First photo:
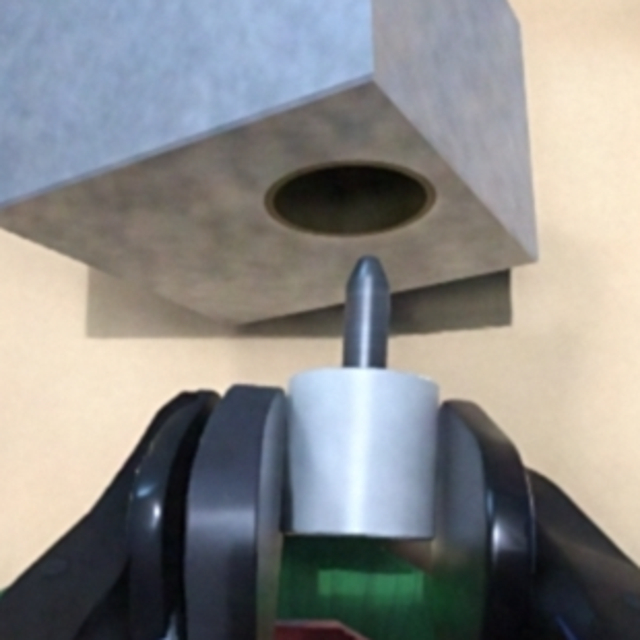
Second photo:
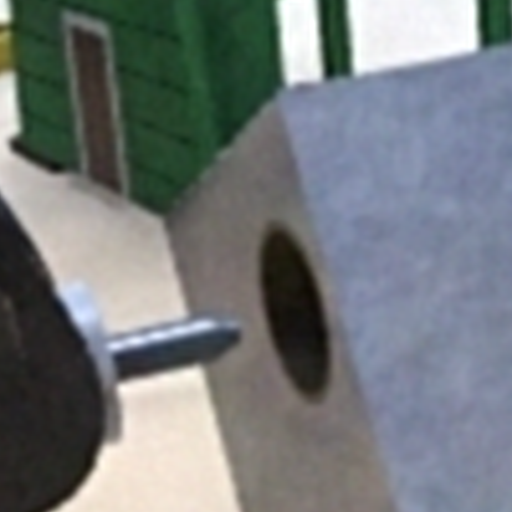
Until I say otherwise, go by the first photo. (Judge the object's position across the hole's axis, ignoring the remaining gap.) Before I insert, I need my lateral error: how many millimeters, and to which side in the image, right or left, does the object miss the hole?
2.4 mm, right
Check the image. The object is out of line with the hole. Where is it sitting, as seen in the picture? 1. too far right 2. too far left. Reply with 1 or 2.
1
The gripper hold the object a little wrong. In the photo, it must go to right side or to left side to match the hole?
Left side
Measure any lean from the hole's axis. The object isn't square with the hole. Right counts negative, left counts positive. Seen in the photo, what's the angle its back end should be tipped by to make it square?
-5°
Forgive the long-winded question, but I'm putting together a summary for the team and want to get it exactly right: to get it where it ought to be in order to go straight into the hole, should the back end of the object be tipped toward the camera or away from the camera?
Toward
